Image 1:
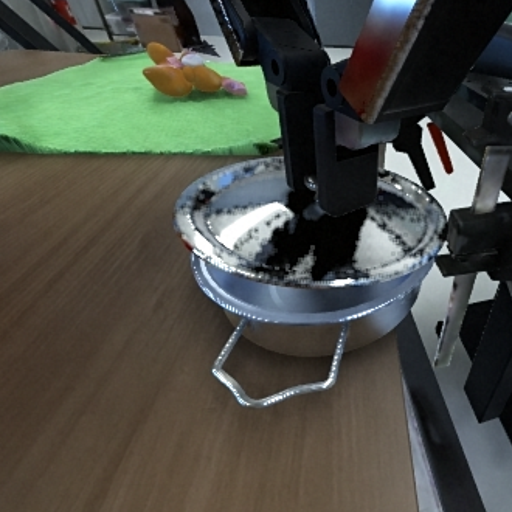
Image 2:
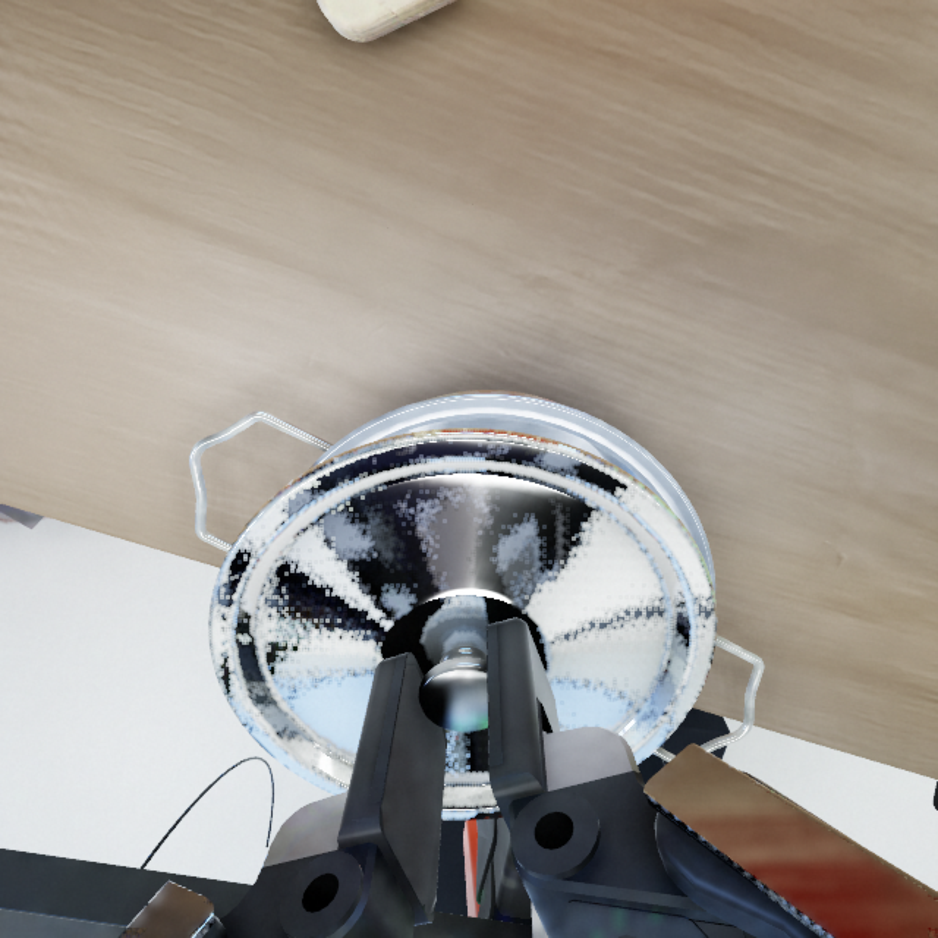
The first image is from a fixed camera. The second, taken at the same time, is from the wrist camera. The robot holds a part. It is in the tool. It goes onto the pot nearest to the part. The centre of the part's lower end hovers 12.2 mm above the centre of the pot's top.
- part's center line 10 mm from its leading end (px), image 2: [465, 686]
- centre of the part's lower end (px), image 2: [464, 649]
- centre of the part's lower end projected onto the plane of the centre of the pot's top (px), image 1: [328, 232]
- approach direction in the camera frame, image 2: [0.04, -0.34, 0.94]
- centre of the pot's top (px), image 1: [325, 226]
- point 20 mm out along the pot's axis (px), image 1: [322, 187]
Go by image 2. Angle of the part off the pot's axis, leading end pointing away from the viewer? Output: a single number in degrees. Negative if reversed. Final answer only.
-7
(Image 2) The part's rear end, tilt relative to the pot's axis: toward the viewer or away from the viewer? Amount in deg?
away, 7 deg
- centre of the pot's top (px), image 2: [485, 615]
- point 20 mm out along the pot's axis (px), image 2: [484, 674]
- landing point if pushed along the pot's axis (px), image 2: [467, 615]
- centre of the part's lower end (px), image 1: [326, 208]
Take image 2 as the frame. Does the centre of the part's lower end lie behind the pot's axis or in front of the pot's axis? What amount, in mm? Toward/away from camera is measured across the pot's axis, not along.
behind, 0.3 mm
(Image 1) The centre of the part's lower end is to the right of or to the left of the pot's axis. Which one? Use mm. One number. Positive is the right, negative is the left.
1.0
